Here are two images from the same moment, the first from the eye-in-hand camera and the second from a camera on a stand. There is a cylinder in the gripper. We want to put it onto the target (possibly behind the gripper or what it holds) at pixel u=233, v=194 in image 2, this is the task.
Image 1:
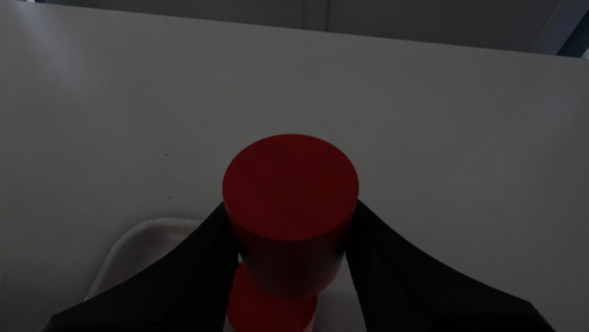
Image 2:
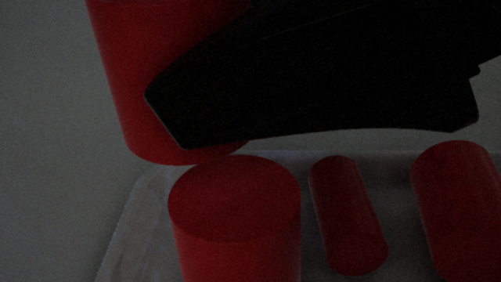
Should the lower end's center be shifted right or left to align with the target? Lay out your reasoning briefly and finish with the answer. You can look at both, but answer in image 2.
Lower end at (192, 123), target at (233, 194)
Gap along the axis ≈ 22.5 mm
Pushed straight on, it lands at (200, 176)
Its miss has a component of 30.8 px left
Scale that way ≈ 2.9 px/mm
Offset = 30.8 / 2.9 = 10.6 mm
Answer: Right
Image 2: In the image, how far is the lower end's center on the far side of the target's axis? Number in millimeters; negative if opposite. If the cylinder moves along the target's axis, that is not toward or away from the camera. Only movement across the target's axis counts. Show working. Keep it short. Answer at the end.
Image 2: lower end at (192, 123), target at (233, 194)
Image 1: lower end at (292, 248), target at (270, 292)
Let g be the gap along the axis, d the offset away from image 2's camera, and s the offset to the right in image 2
s ≈ -10.6 mm
In image 2 it looks 24.3 mm out along the axis: 0.75 g + 0.66 d + 0.03 s = 24.3
In image 1 it looks 12.9 mm across the axis (right is positive): 0.99 d - 0.12 s = 12.9
Solving: g = 22.5 mm, d = 11.7 mm
Answer: 11.7
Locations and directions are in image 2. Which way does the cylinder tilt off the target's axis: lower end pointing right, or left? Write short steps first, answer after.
Lower end at (192, 123)
30 mm back along its center line: (177, 39)
If it were straight, that would be at (180, 38)
The difference has a component of 3.0 px left
At about 3.42 px/mm, that's 3.0 / 3.42 = 0.9 mm
Its upper end leans asin(0.9 / 30) = 2° that way, so its lower end points right
Answer: Right
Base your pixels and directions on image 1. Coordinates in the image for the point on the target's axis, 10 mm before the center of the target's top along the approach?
(269, 285)
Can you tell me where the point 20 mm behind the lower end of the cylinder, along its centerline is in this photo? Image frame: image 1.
(291, 225)
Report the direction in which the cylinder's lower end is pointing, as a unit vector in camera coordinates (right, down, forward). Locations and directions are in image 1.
[0.01, 0.67, 0.74]
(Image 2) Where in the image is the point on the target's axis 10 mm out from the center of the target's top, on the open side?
(231, 170)
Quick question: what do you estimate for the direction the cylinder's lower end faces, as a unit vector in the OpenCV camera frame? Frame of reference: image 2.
[0.09, 0.81, 0.58]
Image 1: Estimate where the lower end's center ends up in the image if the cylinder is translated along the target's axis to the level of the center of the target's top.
(292, 268)
